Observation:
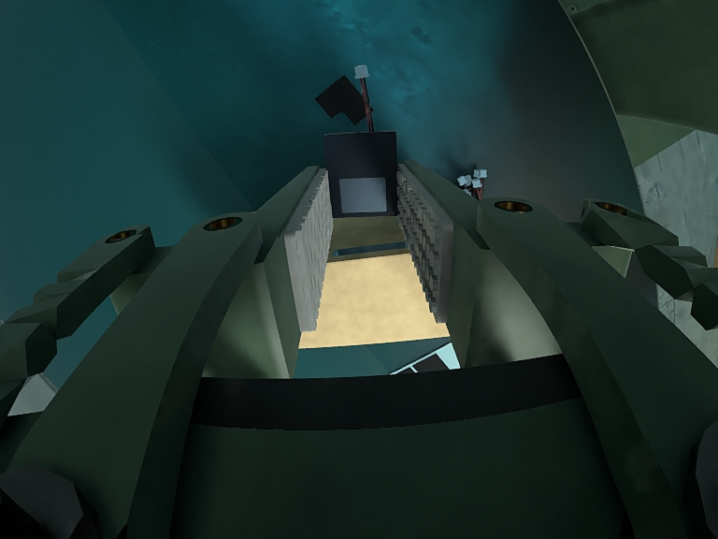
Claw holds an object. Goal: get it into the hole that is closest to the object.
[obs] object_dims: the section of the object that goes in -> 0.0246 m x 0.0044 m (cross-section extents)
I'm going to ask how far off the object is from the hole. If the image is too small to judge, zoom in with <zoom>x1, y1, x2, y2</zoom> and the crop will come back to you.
<zoom>220, 10, 530, 320</zoom>
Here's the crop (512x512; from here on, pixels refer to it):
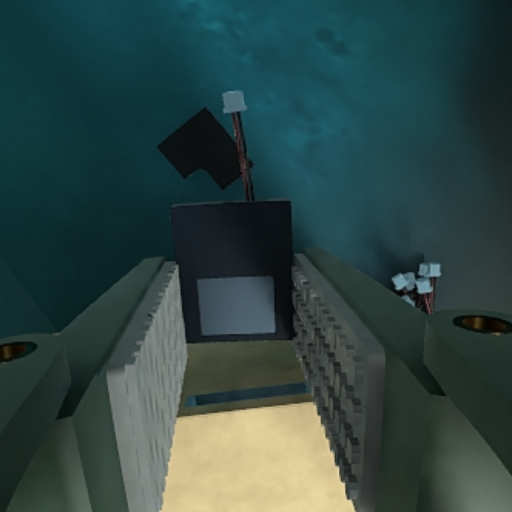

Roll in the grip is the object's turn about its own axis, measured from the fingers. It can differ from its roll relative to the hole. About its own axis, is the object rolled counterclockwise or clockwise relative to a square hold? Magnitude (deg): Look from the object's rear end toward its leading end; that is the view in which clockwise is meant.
Clockwise, 5 deg

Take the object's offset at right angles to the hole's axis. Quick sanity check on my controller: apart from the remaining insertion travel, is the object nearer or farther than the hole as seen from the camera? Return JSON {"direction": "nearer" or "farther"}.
{"direction": "farther"}

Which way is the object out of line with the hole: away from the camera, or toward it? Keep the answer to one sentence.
It is out of line away from the camera.

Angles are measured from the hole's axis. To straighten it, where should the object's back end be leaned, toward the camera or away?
It should be leaned away from the camera.

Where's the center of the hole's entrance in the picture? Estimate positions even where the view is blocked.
(248, 394)

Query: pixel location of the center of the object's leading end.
(239, 338)

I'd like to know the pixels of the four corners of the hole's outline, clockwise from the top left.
(194, 395), (305, 382), (306, 392), (190, 406)

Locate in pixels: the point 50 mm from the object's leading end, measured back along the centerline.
(224, 108)

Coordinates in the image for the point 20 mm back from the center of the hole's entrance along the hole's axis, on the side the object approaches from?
(234, 309)

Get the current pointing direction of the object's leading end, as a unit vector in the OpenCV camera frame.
[0.06, 0.87, 0.50]

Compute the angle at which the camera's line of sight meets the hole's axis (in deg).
67 deg

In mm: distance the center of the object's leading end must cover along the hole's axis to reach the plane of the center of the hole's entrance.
12.5 mm

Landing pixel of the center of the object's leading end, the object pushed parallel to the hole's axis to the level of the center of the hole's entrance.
(247, 389)

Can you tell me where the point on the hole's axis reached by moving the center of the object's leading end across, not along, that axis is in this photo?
(239, 342)

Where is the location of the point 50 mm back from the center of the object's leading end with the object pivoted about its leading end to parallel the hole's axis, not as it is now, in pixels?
(199, 112)
